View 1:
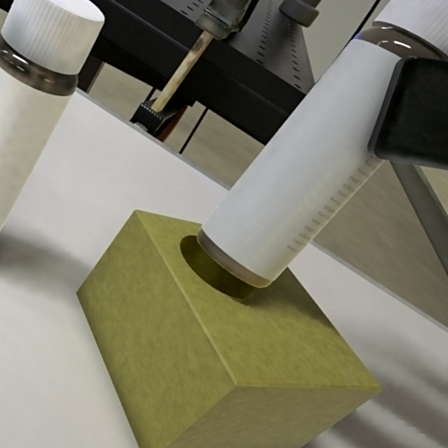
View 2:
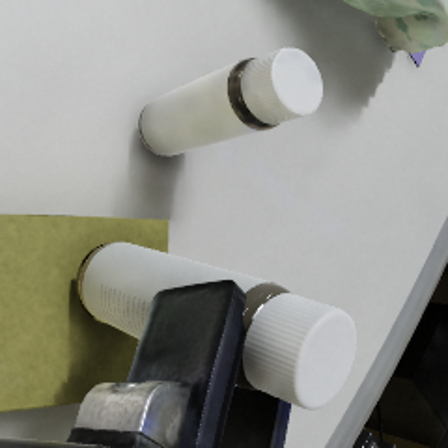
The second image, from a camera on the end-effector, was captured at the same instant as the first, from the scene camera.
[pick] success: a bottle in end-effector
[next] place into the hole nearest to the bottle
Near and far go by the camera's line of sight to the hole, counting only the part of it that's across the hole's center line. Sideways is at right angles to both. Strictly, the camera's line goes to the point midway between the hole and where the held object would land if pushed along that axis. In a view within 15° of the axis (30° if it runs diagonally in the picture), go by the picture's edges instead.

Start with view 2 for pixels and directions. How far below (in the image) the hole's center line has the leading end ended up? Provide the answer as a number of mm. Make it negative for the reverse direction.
-1

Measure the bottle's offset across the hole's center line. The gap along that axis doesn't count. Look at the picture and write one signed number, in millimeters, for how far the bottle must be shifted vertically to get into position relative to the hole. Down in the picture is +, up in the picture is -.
+1 mm

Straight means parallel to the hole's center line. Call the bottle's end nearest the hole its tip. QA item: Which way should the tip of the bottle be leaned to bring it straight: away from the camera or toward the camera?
The tip should be leaned 10° away from the camera.

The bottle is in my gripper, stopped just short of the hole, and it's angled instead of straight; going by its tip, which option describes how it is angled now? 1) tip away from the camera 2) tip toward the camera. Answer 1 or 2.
2

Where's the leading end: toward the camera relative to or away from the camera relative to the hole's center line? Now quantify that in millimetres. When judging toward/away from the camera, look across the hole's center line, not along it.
toward, 3 mm

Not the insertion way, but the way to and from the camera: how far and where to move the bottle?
3 mm farther from the camera
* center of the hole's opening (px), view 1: [217, 265]
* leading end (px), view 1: [228, 262]
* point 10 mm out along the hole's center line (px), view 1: [240, 240]
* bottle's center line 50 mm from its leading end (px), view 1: [366, 102]
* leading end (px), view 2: [110, 280]
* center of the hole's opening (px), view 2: [113, 283]
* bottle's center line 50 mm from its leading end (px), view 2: [230, 324]
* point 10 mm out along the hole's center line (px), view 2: [128, 285]
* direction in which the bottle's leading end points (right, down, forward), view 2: [-0.66, -0.25, 0.71]
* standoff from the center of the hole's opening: 4 mm
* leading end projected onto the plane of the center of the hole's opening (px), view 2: [105, 279]
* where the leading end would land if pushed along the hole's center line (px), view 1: [219, 272]

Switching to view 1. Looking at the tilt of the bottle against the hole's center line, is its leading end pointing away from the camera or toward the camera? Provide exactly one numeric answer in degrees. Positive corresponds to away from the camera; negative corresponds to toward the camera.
-13

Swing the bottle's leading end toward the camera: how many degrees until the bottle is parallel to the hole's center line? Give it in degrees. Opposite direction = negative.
-13
